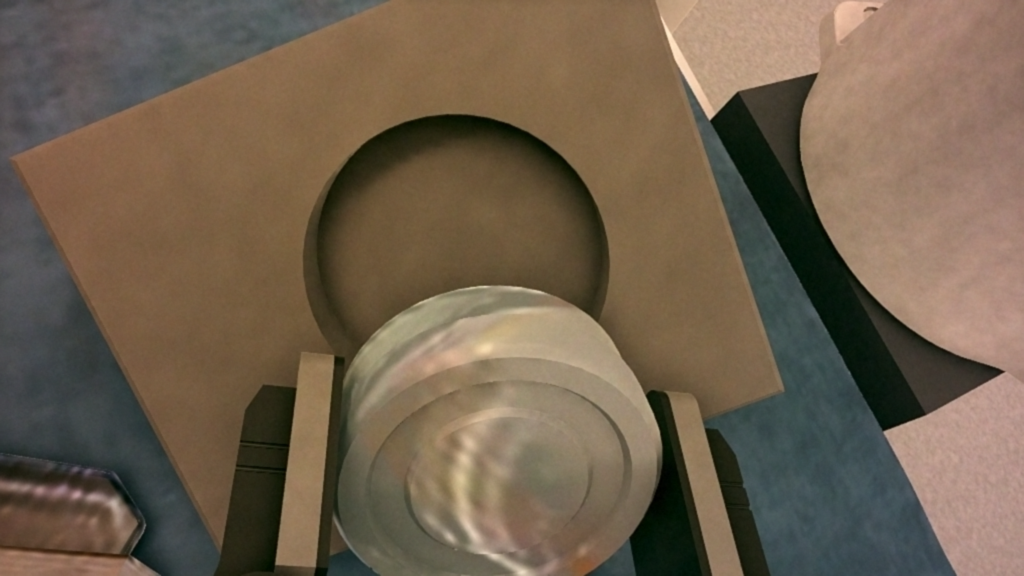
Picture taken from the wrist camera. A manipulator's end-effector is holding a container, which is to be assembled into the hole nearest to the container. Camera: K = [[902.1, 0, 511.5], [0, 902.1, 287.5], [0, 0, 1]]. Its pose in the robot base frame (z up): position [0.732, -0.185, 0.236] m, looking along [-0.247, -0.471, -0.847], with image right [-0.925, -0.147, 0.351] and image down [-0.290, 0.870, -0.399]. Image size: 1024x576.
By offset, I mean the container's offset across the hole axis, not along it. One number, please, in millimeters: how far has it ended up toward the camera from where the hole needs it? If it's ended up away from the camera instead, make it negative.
-20 mm

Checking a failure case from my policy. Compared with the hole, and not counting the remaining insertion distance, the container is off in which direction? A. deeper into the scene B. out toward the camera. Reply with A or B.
A

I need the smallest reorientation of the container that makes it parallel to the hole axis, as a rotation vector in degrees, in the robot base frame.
[11, 8, -10]

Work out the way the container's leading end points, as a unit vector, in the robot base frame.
[0.06, -0.81, -0.58]

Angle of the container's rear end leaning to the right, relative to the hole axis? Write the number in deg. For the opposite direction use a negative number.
9

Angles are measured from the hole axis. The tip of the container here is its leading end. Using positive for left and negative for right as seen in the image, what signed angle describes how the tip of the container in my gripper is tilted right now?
9°

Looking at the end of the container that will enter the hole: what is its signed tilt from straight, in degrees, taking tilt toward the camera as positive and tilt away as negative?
14°

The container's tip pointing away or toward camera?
toward

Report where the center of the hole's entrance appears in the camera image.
(456, 269)

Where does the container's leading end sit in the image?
(484, 406)

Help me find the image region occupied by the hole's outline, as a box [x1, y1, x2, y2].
[302, 114, 608, 412]

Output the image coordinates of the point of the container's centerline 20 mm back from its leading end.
(499, 482)

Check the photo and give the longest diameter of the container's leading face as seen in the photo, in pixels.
285 px

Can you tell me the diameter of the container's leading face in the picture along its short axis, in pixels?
228 px

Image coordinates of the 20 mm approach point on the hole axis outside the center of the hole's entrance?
(451, 298)

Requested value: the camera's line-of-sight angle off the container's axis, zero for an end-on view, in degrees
37°

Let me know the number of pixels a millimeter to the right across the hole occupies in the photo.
5.4

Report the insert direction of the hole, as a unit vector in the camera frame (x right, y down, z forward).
[-0.01, -0.26, 0.97]

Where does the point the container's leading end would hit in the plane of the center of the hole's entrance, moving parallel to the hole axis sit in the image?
(485, 376)

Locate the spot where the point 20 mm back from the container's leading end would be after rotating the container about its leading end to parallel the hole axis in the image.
(482, 455)
